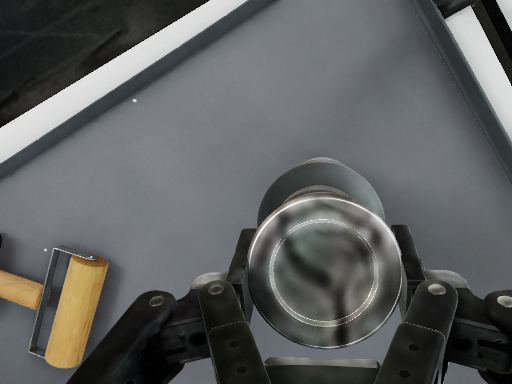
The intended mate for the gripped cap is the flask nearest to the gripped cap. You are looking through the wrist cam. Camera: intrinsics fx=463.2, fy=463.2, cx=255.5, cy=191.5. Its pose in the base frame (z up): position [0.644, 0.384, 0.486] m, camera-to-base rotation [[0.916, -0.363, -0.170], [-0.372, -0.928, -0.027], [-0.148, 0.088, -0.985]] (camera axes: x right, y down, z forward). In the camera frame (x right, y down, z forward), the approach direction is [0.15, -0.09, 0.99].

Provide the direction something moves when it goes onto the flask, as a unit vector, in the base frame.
[0.00, 0.00, -1.00]
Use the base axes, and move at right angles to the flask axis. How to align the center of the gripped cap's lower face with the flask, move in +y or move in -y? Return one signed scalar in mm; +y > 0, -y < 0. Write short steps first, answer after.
Move right ≈ -2.2 mm, along [0.93, -0.38, 0.00]
Move down in the image ≈ -2.5 mm, along [-0.38, -0.93, 0.00]
y: -2.2 × -0.38 + -2.5 × -0.93 = 3.2 mm
Final answer: +3.2
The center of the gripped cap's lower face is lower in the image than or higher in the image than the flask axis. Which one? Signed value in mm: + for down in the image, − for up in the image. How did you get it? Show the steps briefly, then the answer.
Leading end at [323, 260], flask at [318, 241]
Gap along the axis ≈ 28.1 mm
Pushed straight on, it lands at [323, 246]
Its miss has a component of 5.2 px down in the image
Scale that way ≈ 2.12 px/mm
Offset = 5.2 / 2.12 = 2.5 mm
Final answer: +2.5
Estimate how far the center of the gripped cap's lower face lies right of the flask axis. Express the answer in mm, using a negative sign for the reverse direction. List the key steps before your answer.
Leading end at [323, 260], flask at [318, 241]
Gap along the axis ≈ 28.1 mm
Pushed straight on, it lands at [323, 246]
Its miss has a component of 4.8 px right
Scale that way ≈ 2.18 px/mm
Offset = 4.8 / 2.18 = 2.2 mm
Final answer: +2.2
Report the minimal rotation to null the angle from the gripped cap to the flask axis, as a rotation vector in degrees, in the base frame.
[3, -1, 0]
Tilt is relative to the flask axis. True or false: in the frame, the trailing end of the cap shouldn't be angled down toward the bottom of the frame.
False
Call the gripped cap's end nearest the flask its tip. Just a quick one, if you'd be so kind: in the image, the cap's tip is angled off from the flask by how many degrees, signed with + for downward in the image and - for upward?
+3°
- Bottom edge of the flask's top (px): [318, 292]
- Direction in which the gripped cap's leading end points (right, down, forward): [0.15, -0.04, 0.99]
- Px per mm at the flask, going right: 2.2
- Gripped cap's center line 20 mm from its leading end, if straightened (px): [323, 273]
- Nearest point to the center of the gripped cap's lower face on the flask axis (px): [317, 254]
